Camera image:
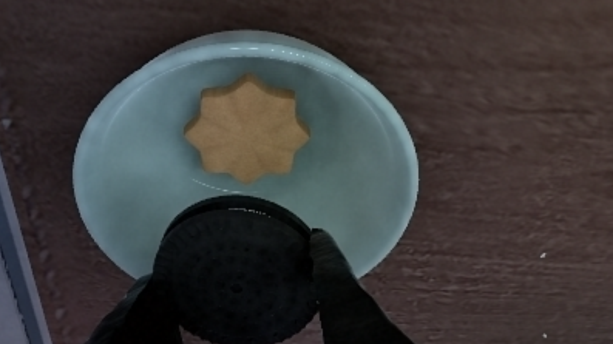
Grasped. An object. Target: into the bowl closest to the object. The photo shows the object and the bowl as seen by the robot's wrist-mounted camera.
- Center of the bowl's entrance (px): (246, 201)
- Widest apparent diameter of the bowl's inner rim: 327 px
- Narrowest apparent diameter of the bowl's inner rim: 249 px
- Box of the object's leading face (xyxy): [160, 193, 323, 321]
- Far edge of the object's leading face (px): (239, 321)
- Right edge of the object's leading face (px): (323, 268)
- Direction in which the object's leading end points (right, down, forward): [0.09, -0.51, 0.86]
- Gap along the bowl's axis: 25 mm
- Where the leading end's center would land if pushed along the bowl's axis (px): (242, 202)
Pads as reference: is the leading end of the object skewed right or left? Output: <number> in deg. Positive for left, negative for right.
-5
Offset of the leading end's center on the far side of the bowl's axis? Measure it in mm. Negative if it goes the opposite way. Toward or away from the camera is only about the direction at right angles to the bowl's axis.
0
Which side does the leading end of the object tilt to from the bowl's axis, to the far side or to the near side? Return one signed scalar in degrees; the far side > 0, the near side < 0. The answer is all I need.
7
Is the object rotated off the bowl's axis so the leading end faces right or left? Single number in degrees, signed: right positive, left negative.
6
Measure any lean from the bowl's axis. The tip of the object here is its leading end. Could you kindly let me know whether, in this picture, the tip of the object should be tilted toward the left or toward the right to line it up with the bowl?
The tip should be tilted toward the left.
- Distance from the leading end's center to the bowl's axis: 1 mm
